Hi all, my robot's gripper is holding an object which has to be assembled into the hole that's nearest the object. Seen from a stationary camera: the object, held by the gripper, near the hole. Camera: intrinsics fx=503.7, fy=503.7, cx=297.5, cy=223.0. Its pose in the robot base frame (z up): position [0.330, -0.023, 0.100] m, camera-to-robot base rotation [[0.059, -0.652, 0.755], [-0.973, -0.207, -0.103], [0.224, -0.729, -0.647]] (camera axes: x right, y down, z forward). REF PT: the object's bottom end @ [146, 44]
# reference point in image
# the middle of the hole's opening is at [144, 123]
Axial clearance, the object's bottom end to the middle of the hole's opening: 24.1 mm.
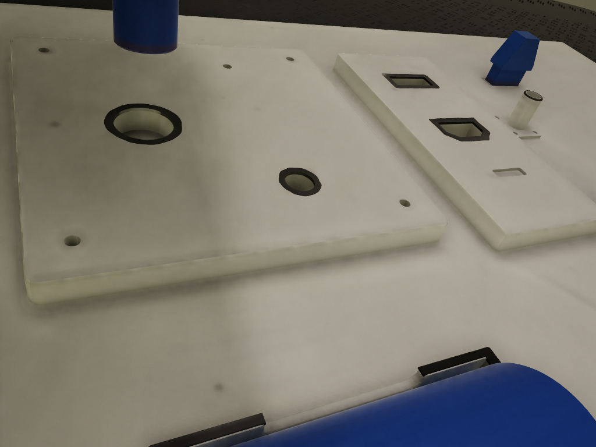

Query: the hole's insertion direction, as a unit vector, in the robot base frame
[0.00, 0.00, -1.00]
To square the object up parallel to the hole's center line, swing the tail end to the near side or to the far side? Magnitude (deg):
near side, 7.7 deg
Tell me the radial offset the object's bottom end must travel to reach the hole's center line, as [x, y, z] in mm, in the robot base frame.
[0.1, -0.1, 0.0]
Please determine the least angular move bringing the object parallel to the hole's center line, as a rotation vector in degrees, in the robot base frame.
[4, -7, 0]
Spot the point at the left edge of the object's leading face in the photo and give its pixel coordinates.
[113, 41]
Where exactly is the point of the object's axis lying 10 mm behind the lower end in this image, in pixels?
[146, 4]
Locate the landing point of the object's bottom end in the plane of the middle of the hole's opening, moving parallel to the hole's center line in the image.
[143, 123]
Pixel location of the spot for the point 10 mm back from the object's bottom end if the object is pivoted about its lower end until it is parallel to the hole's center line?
[147, 6]
